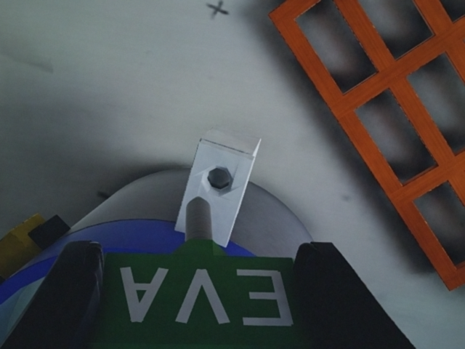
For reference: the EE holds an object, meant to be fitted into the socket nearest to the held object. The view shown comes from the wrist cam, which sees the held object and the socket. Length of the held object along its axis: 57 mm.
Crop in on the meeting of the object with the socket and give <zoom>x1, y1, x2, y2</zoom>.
<zoom>110, 70, 310, 270</zoom>
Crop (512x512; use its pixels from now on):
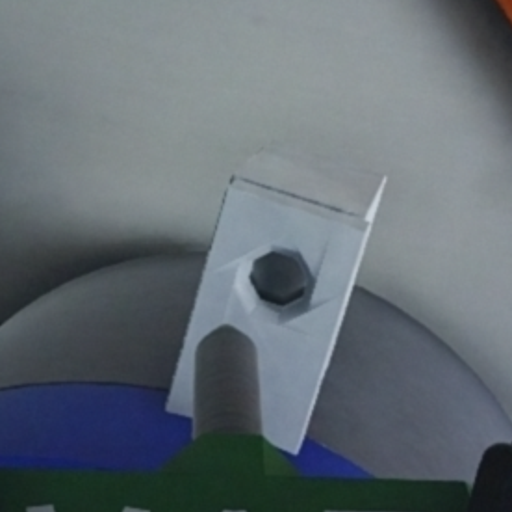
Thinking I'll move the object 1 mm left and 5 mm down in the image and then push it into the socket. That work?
Not yet. Tilt the object's rear end 12° left and 10° up in the image, pivoting on its leading end. Then make that move, and guide it straight in.
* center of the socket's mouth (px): [273, 284]
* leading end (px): [225, 332]
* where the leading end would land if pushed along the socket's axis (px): [284, 248]
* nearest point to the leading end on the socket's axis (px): [213, 377]
